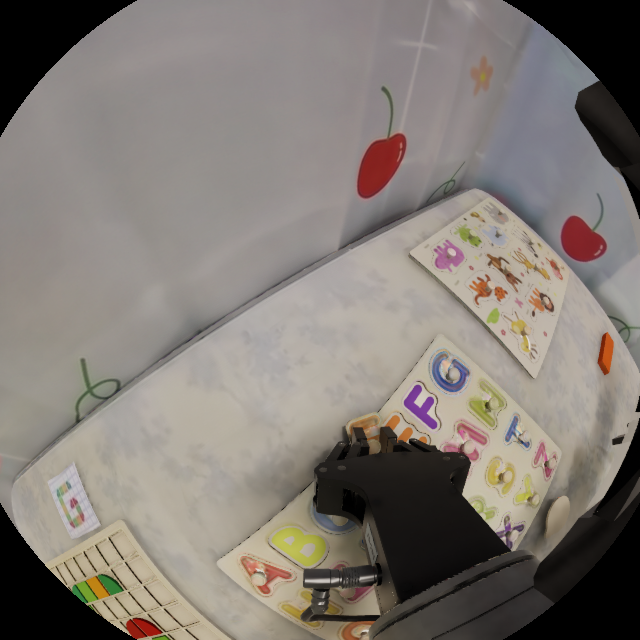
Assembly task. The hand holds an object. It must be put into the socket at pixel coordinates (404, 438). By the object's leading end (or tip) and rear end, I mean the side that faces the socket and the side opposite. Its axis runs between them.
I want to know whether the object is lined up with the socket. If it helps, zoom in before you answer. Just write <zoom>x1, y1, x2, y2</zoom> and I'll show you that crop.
<zoom>240, 330, 440, 530</zoom>
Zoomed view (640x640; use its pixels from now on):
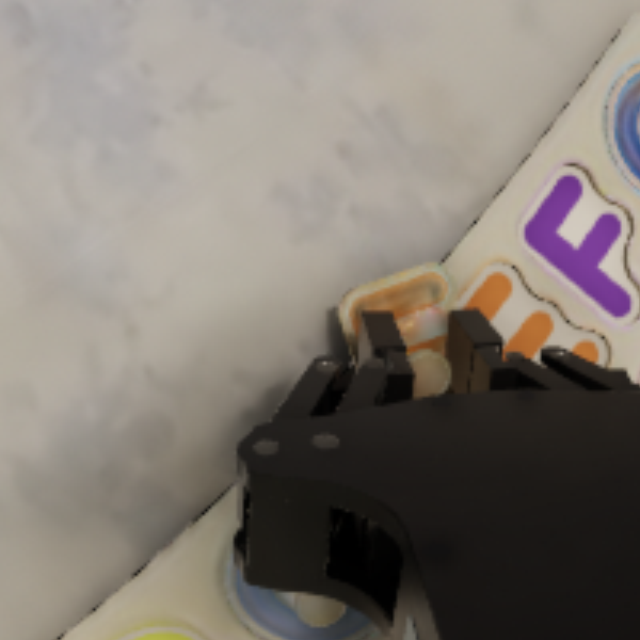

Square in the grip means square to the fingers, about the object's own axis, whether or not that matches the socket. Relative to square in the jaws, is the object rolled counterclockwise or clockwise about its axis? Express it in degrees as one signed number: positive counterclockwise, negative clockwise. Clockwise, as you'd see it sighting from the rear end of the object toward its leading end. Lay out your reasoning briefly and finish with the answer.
Across its leading end, its midline runs from (387, 275) to (449, 440)
Square in the fingers, that would run from (419, 269) to (417, 448)
So it's rolled about 20° counterclockwise
=> 20

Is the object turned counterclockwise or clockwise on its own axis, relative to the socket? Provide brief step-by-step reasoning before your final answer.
Across its leading end, its midline runs from (387, 275) to (449, 440)
Matched to the socket, that would run from (349, 302) to (486, 412)
So it's rolled about 30° clockwise
=> clockwise

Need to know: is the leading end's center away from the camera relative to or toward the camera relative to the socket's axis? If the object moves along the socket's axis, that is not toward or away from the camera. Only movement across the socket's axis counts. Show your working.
Leading end at (418, 359), socket at (527, 346)
Gap along the axis ≈ 6.2 mm
Pushed straight in, it lands at (413, 359)
Its miss has a component of 115.0 px toward the camera
Scale that way ≈ 3.7 px/mm
Offset = 115.0 / 3.7 = 31.1 mm
=> toward

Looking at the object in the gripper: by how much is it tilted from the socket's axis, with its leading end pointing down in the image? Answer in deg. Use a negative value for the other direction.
-5

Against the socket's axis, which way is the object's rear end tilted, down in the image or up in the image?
down
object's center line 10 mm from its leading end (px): (428, 361)
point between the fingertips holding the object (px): (417, 344)
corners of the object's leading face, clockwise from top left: (329, 296), (443, 253), (504, 416), (391, 464)
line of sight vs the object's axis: 14°
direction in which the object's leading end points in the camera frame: [-0.03, 0.40, 0.92]
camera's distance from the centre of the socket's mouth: 22.4 cm
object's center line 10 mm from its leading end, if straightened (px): (429, 358)
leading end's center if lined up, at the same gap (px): (535, 345)
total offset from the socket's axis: 31.1 mm
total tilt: 5°
